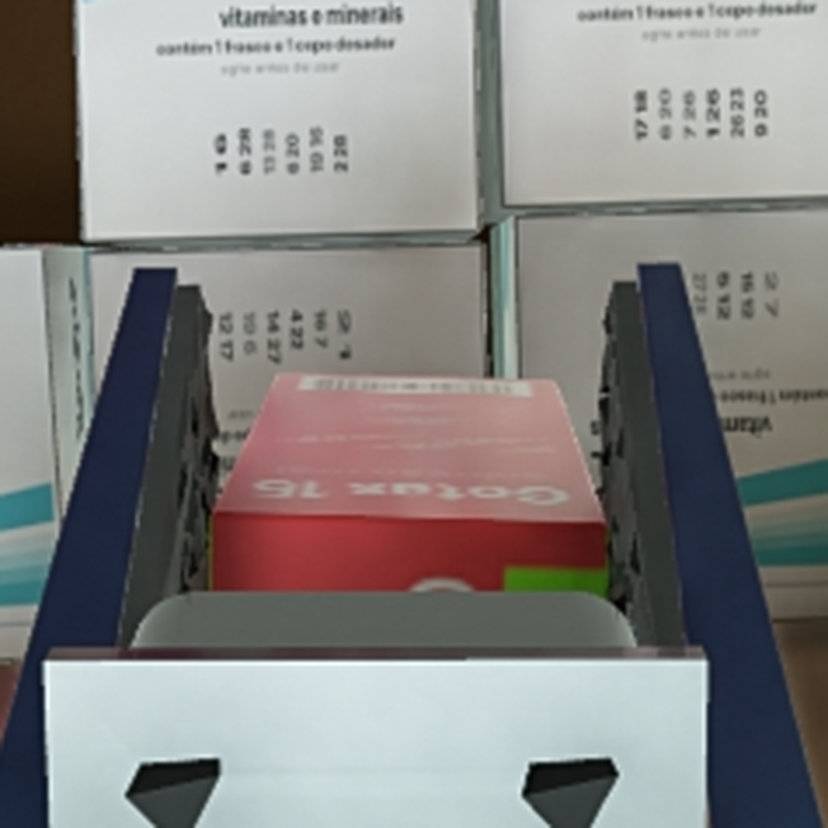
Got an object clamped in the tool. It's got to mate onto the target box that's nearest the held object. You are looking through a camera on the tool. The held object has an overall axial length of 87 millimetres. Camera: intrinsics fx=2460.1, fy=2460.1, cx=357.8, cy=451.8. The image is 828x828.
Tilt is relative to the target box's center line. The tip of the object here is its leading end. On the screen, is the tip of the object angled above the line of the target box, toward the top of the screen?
Yes
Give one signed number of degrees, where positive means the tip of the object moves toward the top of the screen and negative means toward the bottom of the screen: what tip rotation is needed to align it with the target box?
-5.3
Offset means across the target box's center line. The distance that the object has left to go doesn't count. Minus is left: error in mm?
19.4 mm
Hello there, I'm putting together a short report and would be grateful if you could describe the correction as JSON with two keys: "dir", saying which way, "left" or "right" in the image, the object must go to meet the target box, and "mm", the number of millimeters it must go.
{"dir": "left", "mm": 19.4}
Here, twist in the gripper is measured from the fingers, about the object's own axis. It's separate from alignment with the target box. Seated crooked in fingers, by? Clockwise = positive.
+1.8°
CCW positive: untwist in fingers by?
+1.8°
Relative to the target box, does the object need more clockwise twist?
No.
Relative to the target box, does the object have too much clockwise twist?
Yes.
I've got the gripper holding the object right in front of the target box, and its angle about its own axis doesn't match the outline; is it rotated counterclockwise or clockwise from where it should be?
It's rotated 2.8° clockwise from where it should be.
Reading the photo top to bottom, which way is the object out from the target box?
Toward the bottom
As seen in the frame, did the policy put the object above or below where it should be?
Below
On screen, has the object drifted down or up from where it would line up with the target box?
Down
